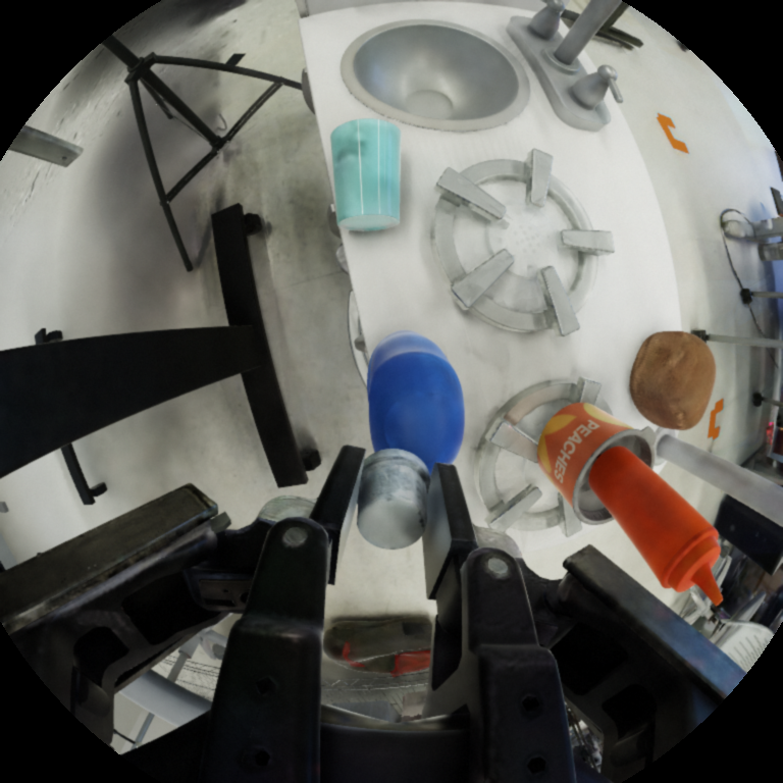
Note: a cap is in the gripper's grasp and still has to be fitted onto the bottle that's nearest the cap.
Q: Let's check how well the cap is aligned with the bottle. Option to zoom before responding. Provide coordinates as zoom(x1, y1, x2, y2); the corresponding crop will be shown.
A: zoom(310, 370, 480, 540)
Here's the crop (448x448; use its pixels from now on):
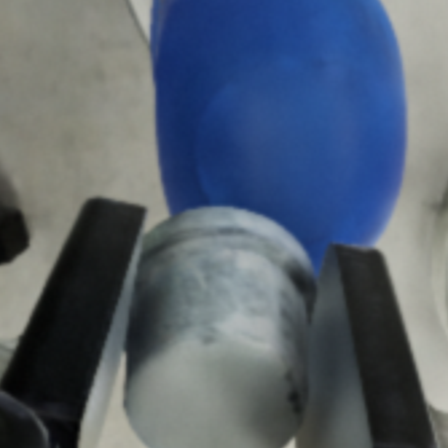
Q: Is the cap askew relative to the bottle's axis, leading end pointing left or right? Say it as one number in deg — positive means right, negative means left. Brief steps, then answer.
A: Leading end at (218, 294)
20 mm back along its center line: (215, 385)
If it were straight, that would be at (221, 380)
The difference has a component of 6.4 px left
At about 9.3 px/mm, that's 6.4 / 9.3 = 0.7 mm
Its rear end leans asin(0.7 / 20) = 2° that way, so its leading end points right
=> 2
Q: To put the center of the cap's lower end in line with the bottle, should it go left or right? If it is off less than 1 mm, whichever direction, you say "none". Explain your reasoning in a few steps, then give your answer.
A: Leading end at (218, 294), bottle at (294, 194)
Gap along the axis ≈ 9.9 mm
Pushed straight on, it lands at (217, 261)
Its miss has a component of 86.3 px left
Scale that way ≈ 7.24 px/mm
Offset = 86.3 / 7.24 = 11.9 mm
=> right
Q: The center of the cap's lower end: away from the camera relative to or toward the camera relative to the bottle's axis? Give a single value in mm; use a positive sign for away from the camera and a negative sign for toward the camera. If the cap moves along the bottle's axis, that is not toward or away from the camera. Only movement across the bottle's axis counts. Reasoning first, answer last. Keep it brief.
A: Leading end at (218, 294), bottle at (294, 194)
Gap along the axis ≈ 9.9 mm
Pushed straight on, it lands at (217, 261)
Its miss has a component of 54.2 px away from the camera
Scale that way ≈ 6.57 px/mm
Offset = 54.2 / 6.57 = 8.2 mm
=> 8.2
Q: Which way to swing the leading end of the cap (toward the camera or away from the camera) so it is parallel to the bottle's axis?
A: away
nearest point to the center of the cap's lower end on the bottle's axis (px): (302, 223)
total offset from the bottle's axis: 14.5 mm
